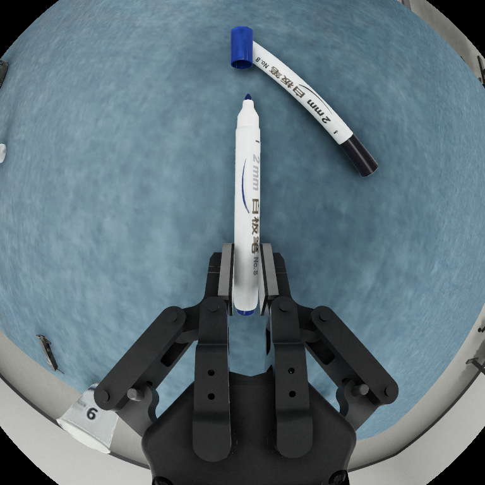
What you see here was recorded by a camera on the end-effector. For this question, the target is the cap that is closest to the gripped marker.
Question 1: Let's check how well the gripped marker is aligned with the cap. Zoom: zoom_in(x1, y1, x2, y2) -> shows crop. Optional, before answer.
zoom_in(210, 30, 320, 140)
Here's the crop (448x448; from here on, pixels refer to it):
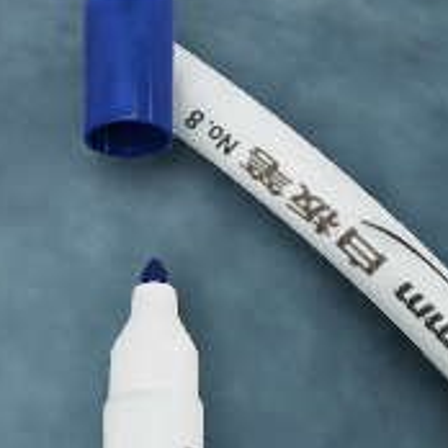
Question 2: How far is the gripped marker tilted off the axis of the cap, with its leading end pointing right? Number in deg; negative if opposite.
0
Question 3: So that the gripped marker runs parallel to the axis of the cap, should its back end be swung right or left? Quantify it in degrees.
0°
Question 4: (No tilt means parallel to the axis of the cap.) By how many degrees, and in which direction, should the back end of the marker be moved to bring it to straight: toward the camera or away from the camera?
10°, away from the camera
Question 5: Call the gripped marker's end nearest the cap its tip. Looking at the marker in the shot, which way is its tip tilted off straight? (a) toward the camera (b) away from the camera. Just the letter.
b
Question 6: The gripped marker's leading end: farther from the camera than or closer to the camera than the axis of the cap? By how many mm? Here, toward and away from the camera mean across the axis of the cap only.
2.3 mm closer
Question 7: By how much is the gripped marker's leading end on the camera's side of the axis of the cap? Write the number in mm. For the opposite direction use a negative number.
2.3
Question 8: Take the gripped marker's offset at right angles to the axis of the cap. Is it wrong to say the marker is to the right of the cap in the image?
No
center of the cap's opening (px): (128, 139)
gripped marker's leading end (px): (154, 260)
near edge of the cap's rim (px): (127, 121)
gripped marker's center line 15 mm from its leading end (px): (154, 341)
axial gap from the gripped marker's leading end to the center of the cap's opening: 24.4 mm
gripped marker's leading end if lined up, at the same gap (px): (127, 265)
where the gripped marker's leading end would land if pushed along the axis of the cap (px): (154, 133)
